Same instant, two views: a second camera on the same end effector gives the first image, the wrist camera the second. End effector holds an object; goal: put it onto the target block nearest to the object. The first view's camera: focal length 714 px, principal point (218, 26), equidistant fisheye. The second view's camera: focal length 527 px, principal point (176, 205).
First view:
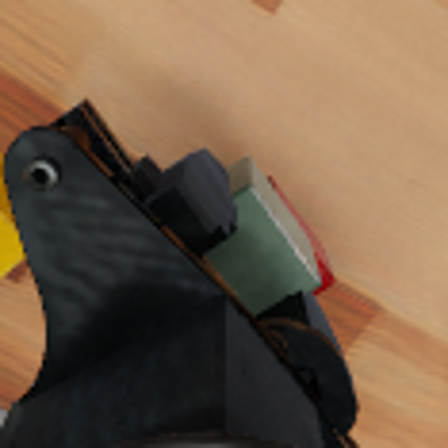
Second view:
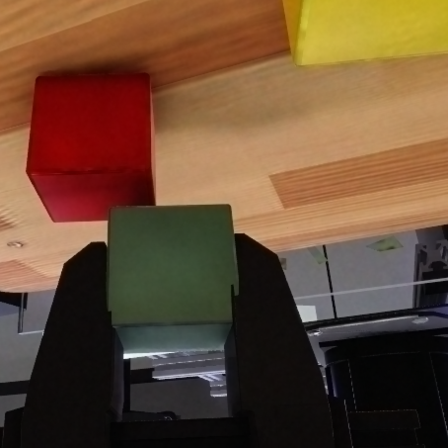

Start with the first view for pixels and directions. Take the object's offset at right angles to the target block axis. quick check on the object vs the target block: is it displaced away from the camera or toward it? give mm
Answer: toward the camera, 17.5 mm
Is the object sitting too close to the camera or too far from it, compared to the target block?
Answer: Too close
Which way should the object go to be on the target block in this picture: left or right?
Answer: right
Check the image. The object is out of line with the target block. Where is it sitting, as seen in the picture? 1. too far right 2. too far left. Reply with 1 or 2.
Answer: 2
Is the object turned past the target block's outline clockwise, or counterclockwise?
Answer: clockwise
